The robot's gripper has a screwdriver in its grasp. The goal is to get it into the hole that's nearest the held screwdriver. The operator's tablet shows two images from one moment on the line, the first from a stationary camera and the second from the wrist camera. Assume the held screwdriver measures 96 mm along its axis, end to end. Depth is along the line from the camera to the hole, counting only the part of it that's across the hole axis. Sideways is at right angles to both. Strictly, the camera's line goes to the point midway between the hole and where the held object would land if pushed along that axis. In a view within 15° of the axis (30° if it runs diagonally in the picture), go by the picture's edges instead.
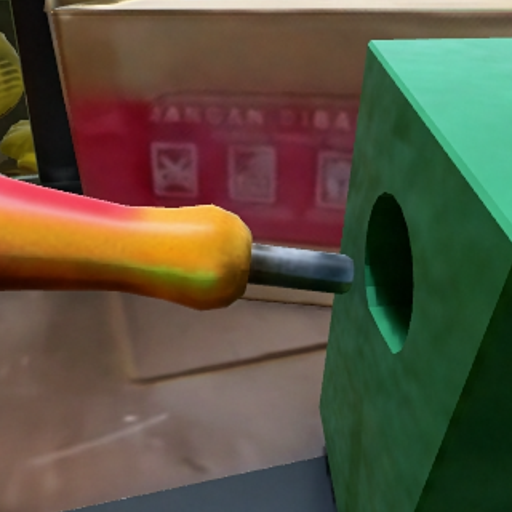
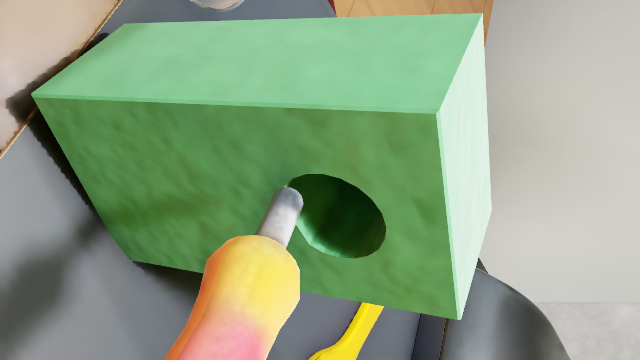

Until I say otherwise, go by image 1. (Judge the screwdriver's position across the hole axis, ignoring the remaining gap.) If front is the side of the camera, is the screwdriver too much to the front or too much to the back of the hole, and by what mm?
Too much to the back, 9 mm.
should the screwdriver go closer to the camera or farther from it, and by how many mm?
closer to the camera, 9 mm
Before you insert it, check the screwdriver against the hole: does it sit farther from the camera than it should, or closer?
Farther
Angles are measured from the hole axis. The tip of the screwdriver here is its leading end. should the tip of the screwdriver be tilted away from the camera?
no
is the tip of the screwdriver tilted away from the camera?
yes
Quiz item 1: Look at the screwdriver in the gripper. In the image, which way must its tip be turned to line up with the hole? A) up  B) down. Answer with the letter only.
A
